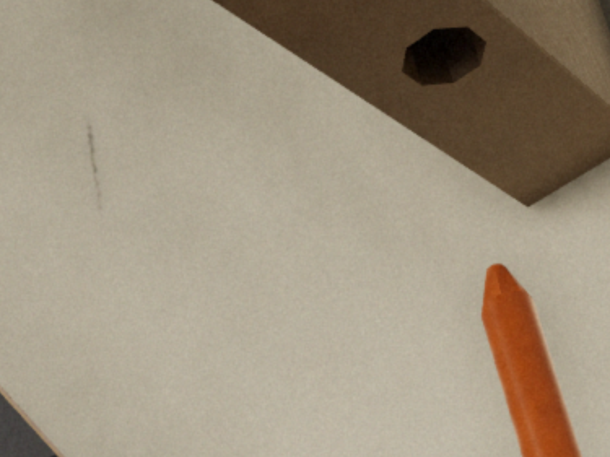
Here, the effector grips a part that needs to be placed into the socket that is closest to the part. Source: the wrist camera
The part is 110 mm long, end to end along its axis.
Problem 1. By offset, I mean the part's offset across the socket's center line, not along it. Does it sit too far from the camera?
Yes.
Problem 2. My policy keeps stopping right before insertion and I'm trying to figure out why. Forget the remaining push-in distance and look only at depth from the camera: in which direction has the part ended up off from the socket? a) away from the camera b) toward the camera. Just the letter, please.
a
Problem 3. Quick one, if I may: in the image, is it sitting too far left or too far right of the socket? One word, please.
left
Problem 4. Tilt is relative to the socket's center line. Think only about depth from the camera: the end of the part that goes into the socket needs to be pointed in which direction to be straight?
Toward the camera
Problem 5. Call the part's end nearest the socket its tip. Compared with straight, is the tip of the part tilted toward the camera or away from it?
The tip is tilted 8° away from the camera.
